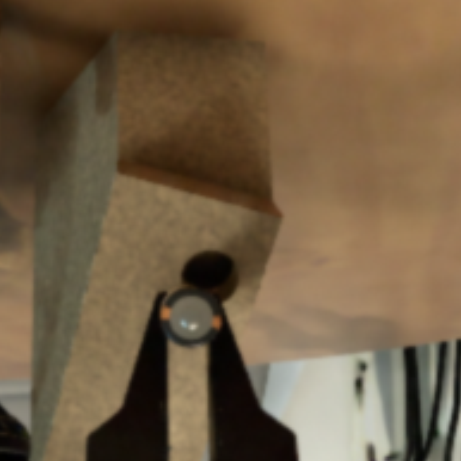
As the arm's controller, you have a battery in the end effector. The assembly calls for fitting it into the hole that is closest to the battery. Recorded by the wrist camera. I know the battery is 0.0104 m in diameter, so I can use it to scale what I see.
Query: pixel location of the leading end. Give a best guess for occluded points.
(183, 307)
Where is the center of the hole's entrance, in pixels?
(209, 278)
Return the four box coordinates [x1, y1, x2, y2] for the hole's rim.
[181, 250, 238, 305]
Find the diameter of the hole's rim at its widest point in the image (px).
59
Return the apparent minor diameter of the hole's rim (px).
55
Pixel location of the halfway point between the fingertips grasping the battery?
(186, 287)
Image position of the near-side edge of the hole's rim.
(204, 250)
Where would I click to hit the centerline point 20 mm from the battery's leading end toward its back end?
(186, 311)
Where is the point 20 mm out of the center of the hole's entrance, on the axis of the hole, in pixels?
(217, 308)
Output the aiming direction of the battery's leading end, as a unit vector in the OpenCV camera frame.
[-0.01, -0.06, 1.00]
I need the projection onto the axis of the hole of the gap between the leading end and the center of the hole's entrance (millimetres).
2.9
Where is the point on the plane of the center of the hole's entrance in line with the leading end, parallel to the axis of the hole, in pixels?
(182, 303)
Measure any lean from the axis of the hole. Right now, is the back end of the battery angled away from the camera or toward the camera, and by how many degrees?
Toward the camera, 17 degrees
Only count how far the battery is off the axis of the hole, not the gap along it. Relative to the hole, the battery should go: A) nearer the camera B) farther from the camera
A
